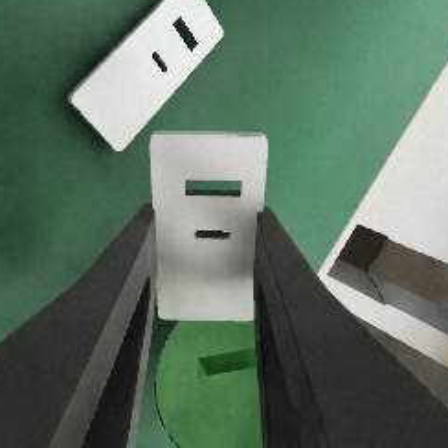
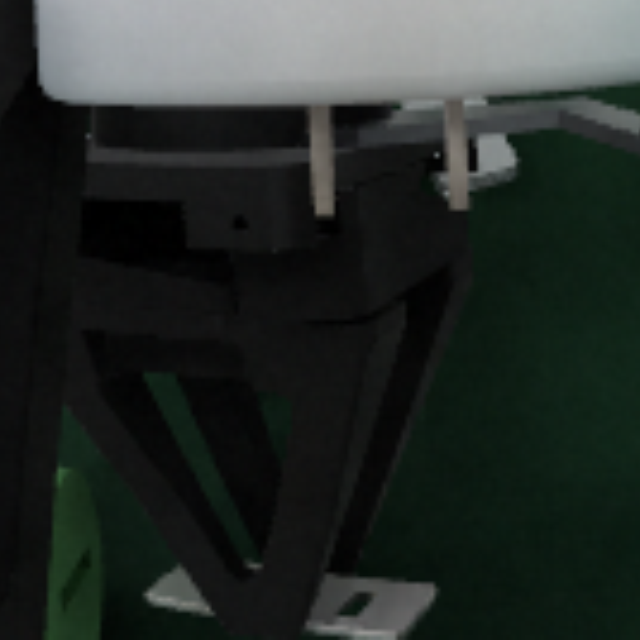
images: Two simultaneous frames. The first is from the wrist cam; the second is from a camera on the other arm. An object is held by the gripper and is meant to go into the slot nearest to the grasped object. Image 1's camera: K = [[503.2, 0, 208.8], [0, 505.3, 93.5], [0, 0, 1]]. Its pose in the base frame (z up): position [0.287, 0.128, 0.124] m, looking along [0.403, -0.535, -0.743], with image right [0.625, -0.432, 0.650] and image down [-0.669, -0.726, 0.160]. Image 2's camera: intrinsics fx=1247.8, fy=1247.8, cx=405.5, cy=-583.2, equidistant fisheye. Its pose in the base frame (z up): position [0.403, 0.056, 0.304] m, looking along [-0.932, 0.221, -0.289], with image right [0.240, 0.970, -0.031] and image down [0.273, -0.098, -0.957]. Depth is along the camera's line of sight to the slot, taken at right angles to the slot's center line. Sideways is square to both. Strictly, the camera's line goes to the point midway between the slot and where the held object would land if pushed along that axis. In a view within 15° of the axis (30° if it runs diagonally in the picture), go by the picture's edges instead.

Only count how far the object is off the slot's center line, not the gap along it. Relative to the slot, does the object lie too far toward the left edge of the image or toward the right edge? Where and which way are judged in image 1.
It lies too far toward the left edge.
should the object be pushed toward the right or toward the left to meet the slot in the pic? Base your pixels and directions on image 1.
toward the right
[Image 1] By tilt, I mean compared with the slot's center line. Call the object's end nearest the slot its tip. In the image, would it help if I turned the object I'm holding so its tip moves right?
Yes
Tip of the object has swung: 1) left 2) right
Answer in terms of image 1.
1
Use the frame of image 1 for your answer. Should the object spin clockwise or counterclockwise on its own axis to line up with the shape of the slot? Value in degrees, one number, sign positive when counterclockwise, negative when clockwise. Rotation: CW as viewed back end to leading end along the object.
-1
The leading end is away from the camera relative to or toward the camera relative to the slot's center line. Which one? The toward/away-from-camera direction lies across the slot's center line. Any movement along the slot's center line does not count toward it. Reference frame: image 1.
Away
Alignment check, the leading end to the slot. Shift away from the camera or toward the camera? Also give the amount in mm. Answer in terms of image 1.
Toward, 2 mm
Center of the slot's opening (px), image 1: [245, 358]
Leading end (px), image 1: [206, 316]
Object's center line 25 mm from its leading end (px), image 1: [207, 236]
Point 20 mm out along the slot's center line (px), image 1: [221, 308]
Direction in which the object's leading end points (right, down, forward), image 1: [-0.01, 0.89, 0.46]
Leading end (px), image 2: [170, 576]
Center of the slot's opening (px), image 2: [75, 579]
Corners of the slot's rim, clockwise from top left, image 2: [87, 546], [90, 566], [62, 615], [59, 593]
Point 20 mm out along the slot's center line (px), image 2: [177, 585]
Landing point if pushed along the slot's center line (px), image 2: [80, 571]
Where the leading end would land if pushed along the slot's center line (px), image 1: [228, 361]
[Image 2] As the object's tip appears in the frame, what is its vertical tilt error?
Tip tilted up
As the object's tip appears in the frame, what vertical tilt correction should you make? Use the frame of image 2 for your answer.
Tip tilted down
